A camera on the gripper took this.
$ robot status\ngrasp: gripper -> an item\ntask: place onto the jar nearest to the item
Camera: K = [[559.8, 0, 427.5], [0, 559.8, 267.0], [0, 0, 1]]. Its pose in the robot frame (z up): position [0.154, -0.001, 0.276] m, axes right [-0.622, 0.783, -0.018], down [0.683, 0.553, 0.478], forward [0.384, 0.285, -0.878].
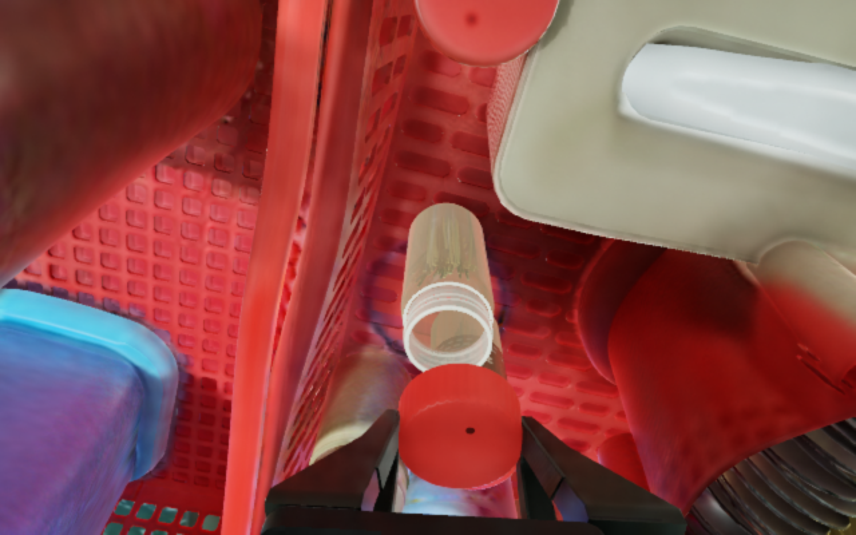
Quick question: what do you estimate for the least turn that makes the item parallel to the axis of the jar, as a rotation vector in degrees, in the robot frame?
[0, -1, 0]
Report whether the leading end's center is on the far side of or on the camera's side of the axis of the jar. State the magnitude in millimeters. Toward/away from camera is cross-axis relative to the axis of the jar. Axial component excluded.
8.8 mm to the far side
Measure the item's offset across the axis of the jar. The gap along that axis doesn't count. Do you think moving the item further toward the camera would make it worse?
No
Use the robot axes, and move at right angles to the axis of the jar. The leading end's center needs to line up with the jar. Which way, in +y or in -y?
-y
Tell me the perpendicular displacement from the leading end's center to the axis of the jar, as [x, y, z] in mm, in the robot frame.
[-4.6, -8.2, 0.0]
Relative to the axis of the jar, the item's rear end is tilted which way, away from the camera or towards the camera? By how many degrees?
0°
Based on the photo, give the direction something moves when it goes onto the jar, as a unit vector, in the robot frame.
[0.00, 0.00, -1.00]
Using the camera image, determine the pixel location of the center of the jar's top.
(448, 344)
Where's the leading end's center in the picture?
(458, 411)
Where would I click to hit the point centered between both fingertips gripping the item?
(458, 428)
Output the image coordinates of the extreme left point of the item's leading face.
(398, 411)
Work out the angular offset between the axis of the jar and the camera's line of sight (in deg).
36
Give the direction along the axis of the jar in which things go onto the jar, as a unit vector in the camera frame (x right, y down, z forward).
[0.02, -0.48, 0.88]
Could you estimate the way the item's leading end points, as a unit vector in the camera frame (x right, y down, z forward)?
[0.03, -0.48, 0.88]
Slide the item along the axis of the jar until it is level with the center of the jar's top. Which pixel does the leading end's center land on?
(456, 362)
